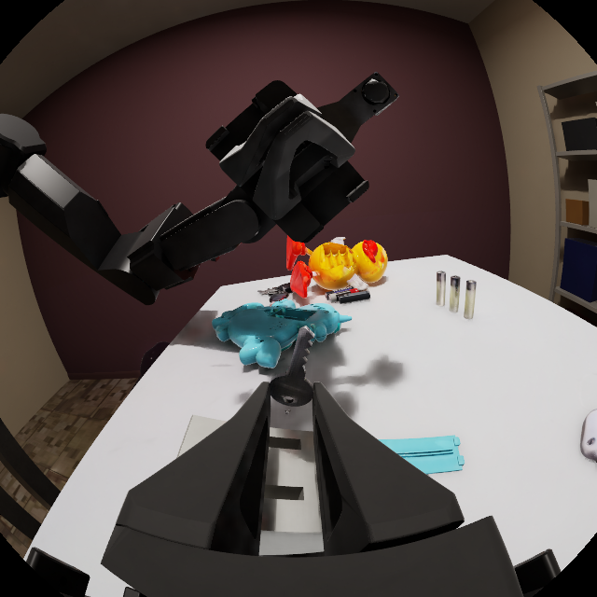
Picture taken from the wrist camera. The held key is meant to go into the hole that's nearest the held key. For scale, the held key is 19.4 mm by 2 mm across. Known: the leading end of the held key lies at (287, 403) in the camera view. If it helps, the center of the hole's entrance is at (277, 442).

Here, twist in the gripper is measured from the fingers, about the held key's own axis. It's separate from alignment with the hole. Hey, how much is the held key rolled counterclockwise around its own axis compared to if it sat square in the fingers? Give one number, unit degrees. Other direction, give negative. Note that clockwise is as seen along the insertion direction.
-9
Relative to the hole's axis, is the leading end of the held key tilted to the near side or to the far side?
Far side
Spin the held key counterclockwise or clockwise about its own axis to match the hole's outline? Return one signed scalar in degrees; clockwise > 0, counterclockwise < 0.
-9
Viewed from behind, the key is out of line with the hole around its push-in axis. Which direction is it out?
Clockwise
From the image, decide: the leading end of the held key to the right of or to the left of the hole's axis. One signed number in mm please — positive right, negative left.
+0.6
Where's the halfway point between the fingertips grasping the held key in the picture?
(291, 392)
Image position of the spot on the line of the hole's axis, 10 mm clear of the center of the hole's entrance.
(280, 431)
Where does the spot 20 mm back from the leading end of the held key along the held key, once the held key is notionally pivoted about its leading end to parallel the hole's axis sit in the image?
(294, 369)
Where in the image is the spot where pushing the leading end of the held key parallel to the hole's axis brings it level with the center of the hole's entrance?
(278, 442)
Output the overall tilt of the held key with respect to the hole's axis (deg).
6
